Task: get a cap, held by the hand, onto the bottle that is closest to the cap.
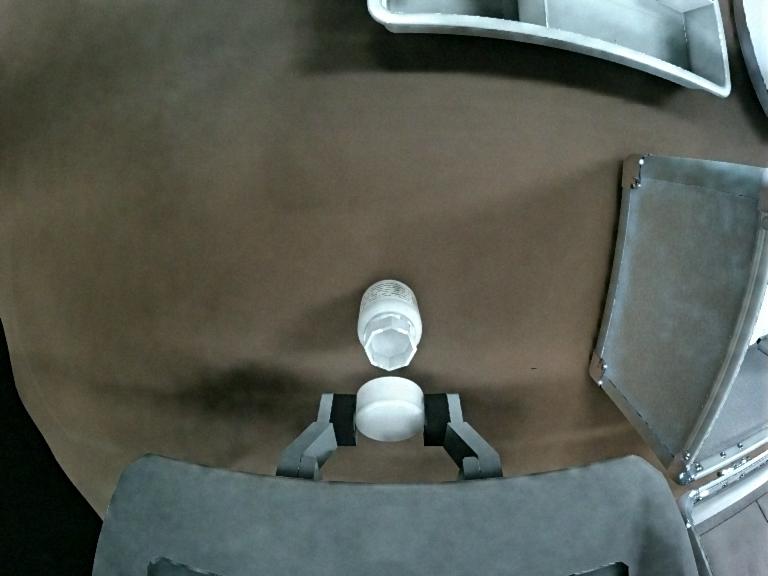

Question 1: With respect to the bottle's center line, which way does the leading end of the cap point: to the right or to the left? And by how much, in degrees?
right, 1 deg
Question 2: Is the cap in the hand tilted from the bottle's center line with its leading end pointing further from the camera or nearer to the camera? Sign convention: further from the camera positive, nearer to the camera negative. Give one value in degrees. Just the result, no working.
-13
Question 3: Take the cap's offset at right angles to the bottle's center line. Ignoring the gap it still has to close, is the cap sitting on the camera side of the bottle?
No
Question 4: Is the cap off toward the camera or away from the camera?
away from the camera
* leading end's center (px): (390, 398)
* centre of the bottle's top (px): (390, 348)
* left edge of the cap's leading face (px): (356, 398)
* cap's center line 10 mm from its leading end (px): (390, 416)
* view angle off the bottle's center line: 30 deg
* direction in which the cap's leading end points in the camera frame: [0.00, -0.54, 0.84]
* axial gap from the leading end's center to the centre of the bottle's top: 17 mm
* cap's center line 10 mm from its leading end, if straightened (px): (390, 412)
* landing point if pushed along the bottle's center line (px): (389, 376)
